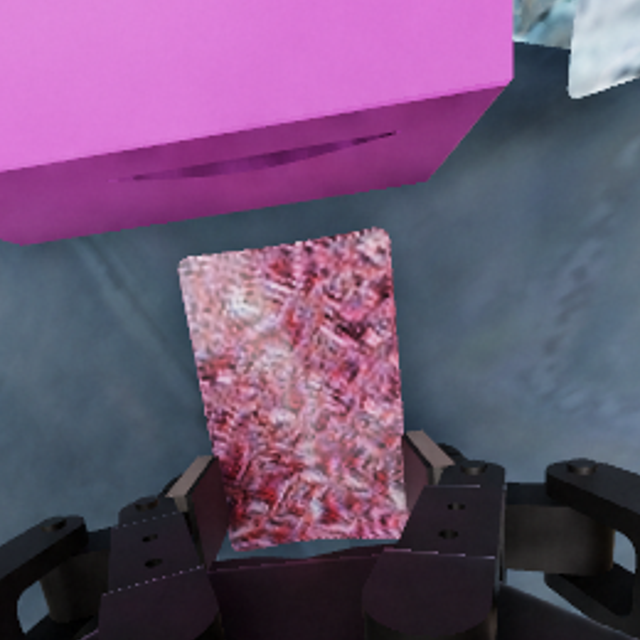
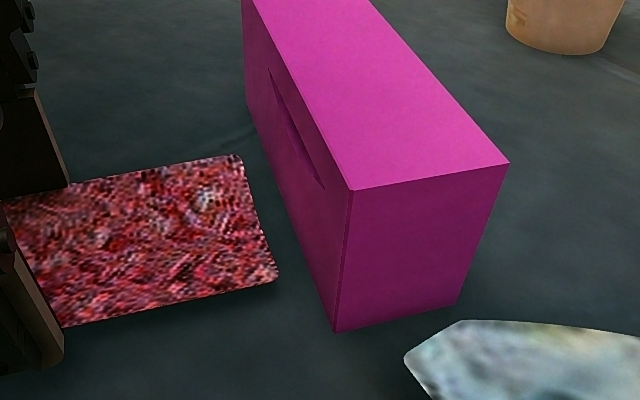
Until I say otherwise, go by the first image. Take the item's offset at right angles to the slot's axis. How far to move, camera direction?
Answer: 27.6 mm toward the camera.

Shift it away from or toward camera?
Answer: Toward

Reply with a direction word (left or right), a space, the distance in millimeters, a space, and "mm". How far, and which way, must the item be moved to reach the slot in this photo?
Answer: left 4.2 mm

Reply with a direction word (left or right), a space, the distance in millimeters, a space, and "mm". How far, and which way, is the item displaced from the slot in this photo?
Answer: right 4.2 mm
